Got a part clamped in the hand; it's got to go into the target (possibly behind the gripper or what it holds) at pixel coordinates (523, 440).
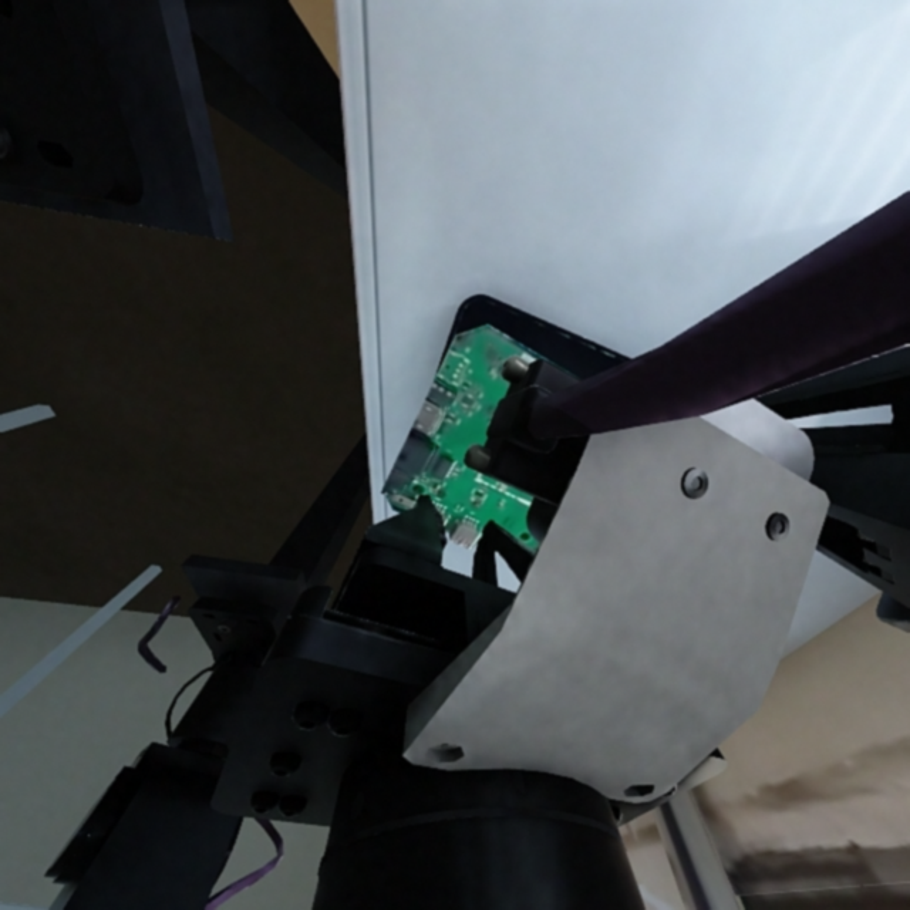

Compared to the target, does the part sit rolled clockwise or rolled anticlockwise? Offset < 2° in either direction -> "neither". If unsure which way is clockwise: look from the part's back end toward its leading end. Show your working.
Across its leading end, its midline runs from [460, 535] to [566, 371]
Matched to the target, that would run from [469, 539] to [554, 365]
So it's rolled about 7° clockwise
Answer: Clockwise
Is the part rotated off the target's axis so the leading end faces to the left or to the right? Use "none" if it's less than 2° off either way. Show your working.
Leading end at [507, 463]
10 mm back along its center line: [511, 471]
If it were straight, that would be at [509, 474]
The difference has a component of 2.6 px to the right
At about 2.09 px/mm, that's 2.6 / 2.09 = 1.2 mm
Its back end leans asin(1.2 / 10) = 7° that way, so its leading end points to the left
Answer: Left
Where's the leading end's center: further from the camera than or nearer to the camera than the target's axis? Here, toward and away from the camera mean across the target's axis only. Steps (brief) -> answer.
Leading end at [507, 463], target at [523, 440]
Gap along the axis ≈ 10.6 mm
Pushed straight in, it lands at [505, 452]
Its miss has a component of 7.0 px further from the camera
Scale that way ≈ 1.6 px/mm
Offset = 7.0 / 1.6 = 4.4 mm
Answer: Further
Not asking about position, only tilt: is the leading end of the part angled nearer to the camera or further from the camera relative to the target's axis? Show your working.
If it were straight, the part would be seen about 33° from end-on
It's seen about 28° from end-on
Its back end leans 33 - 28 = 5° nearer to the camera, so its leading end points further from the camera
Answer: Further
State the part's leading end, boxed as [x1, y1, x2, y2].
[375, 312, 650, 565]
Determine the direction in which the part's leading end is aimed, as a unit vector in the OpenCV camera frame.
[-0.03, -0.39, 0.92]
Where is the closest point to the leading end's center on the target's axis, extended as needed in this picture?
[527, 450]
